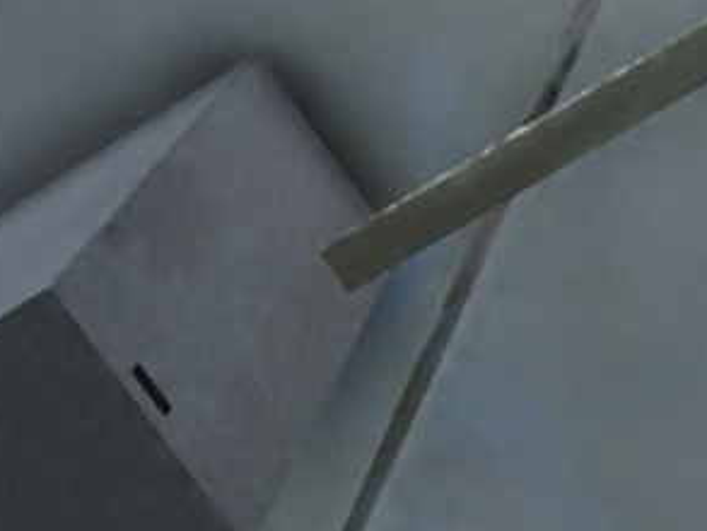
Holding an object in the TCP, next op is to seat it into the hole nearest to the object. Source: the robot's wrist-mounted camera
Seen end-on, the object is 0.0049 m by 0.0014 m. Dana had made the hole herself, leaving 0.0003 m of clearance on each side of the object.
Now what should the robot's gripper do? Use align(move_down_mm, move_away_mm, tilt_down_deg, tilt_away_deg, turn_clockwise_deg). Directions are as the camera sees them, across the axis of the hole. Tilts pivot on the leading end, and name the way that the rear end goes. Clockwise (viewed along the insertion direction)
align(0.5, 1.9, -1, -2, 1)
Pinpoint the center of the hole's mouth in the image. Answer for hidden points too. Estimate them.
(151, 389)
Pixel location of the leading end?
(335, 269)
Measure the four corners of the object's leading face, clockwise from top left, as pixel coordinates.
(322, 245), (352, 288), (349, 294), (319, 251)
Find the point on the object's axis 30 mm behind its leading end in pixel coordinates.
(616, 104)
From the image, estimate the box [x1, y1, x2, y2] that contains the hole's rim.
[130, 361, 172, 418]
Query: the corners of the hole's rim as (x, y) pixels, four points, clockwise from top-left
(137, 361), (172, 407), (165, 418), (130, 371)
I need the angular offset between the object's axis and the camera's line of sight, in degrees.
68 degrees
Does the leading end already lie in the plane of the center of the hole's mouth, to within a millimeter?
no
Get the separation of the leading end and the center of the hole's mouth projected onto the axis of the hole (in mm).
21.9 mm
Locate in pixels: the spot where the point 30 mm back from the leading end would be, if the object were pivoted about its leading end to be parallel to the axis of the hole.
(611, 99)
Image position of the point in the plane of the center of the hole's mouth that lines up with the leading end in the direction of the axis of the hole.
(139, 391)
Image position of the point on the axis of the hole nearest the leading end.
(346, 269)
